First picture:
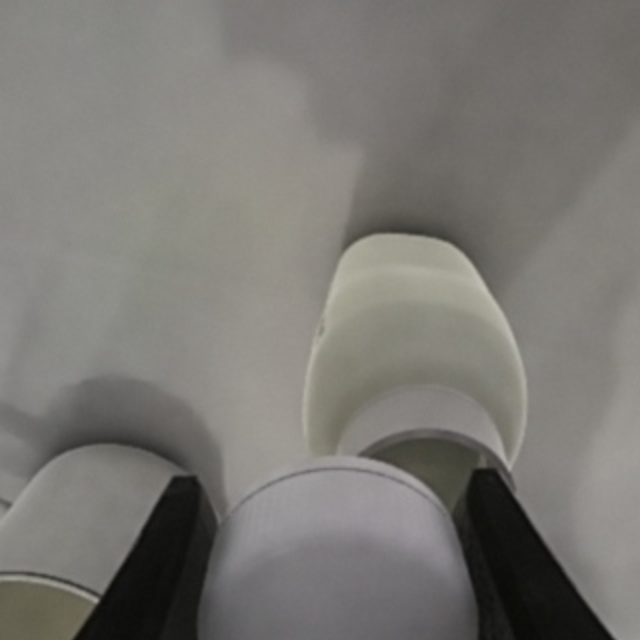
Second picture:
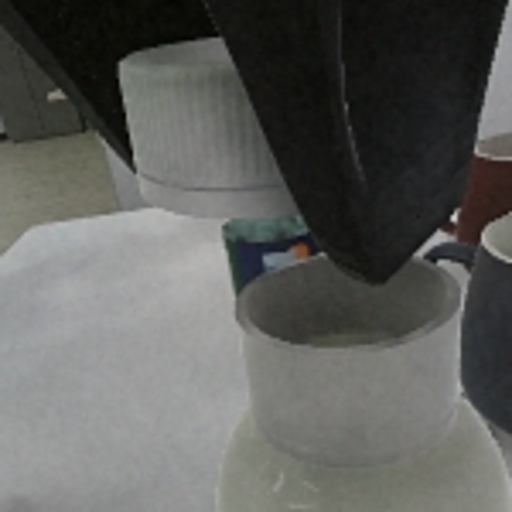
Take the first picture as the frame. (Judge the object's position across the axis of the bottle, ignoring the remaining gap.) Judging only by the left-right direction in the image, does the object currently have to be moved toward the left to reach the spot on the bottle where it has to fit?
No
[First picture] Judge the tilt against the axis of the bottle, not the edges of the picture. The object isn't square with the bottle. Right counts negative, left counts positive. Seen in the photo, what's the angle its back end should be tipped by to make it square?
4.3°
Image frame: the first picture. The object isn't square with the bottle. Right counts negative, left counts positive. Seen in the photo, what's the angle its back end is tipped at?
-4.3°
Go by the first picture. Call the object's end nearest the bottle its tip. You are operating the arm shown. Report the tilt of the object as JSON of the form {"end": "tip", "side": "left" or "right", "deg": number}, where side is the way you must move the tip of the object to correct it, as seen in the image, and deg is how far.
{"end": "tip", "side": "right", "deg": 4.3}
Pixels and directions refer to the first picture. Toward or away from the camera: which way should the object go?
Away from the camera
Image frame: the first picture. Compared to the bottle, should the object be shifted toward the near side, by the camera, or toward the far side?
Toward the far side, 1 mm.
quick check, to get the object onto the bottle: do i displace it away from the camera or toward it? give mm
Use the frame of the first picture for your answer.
away from the camera, 1 mm
